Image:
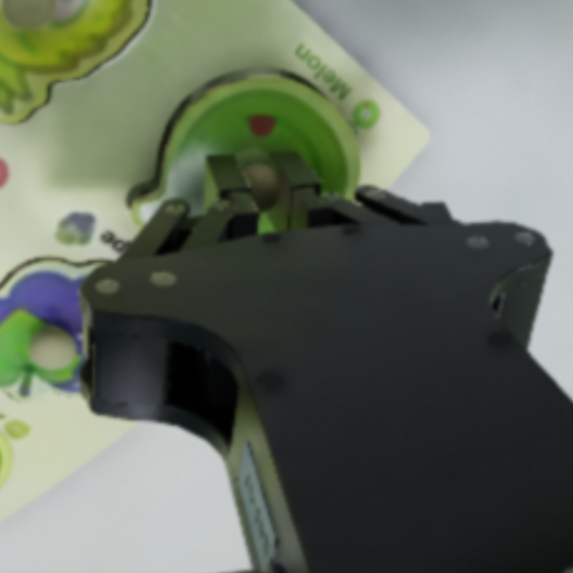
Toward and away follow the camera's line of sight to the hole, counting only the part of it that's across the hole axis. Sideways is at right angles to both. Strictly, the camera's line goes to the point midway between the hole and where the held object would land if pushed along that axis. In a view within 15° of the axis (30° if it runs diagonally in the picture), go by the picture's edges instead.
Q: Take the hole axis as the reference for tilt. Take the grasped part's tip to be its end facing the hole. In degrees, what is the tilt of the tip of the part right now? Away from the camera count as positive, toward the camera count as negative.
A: +10°
